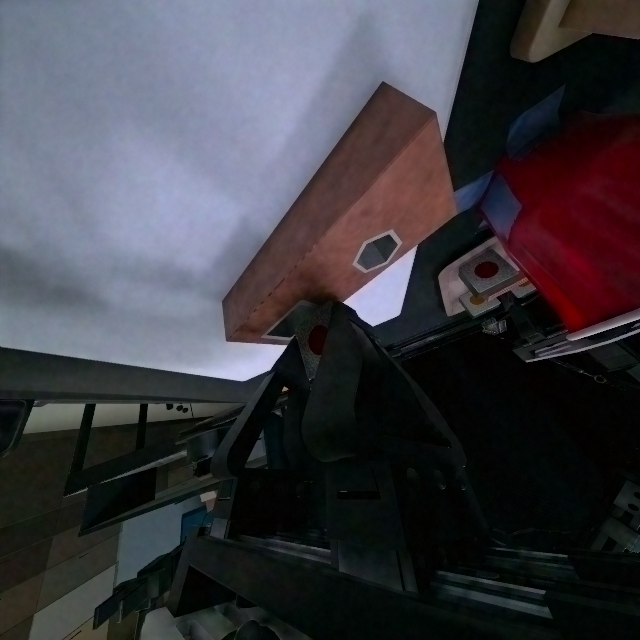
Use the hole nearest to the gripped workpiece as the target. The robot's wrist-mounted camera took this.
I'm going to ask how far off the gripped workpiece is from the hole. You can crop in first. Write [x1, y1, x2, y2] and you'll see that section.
[240, 220, 430, 410]
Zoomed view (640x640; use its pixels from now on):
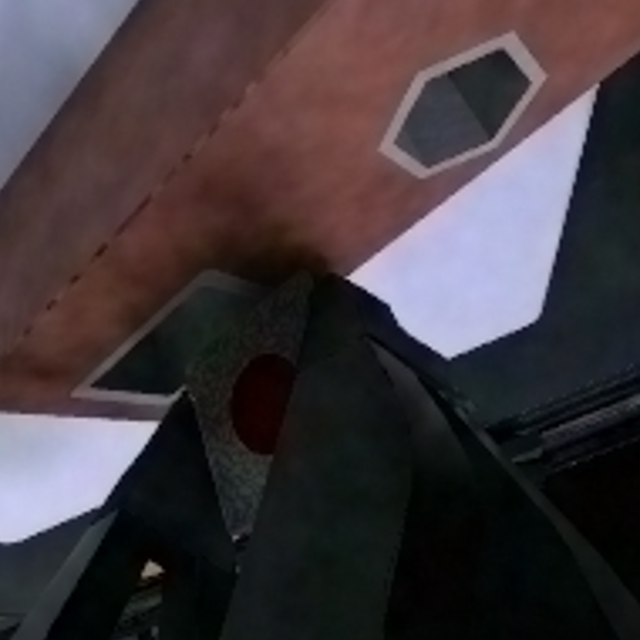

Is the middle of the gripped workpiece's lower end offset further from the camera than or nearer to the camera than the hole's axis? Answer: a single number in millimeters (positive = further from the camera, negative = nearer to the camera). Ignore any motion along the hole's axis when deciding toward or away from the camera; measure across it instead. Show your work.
Leading end at (271, 324), hole at (184, 348)
Gap along the axis ≈ 2.2 mm
Pushed straight in, it lands at (268, 315)
Its miss has a component of 3.6 px nearer to the camera
Scale that way ≈ 2.28 px/mm
Offset = 3.6 / 2.28 = 1.6 mm
Final answer: -1.6

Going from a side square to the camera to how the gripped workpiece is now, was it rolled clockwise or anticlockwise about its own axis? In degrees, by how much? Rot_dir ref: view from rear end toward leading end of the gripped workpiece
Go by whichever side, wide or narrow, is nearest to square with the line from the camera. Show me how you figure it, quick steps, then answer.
Across its leading end, its midline runs from (214, 368) to (336, 274)
Square to the camera, that would run from (189, 356) to (353, 292)
So it's rolled about 33° anticlockwise
Final answer: Anticlockwise, 33°

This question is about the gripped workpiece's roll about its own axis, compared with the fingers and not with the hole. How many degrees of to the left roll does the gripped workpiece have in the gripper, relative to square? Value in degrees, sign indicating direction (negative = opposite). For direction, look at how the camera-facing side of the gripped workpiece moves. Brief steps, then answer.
Across its leading end, its midline runs from (214, 368) to (336, 274)
Square in the fingers, that would run from (217, 368) to (333, 273)
So it's rolled about 3° to the right
Final answer: -3

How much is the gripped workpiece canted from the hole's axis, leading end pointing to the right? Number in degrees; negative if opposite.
-1
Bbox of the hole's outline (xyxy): [86, 284, 283, 396]
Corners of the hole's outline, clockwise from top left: (86, 388), (201, 284), (283, 307), (170, 396)
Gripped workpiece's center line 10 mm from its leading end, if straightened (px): (287, 365)
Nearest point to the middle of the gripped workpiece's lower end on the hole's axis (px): (186, 357)
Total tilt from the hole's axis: 2°
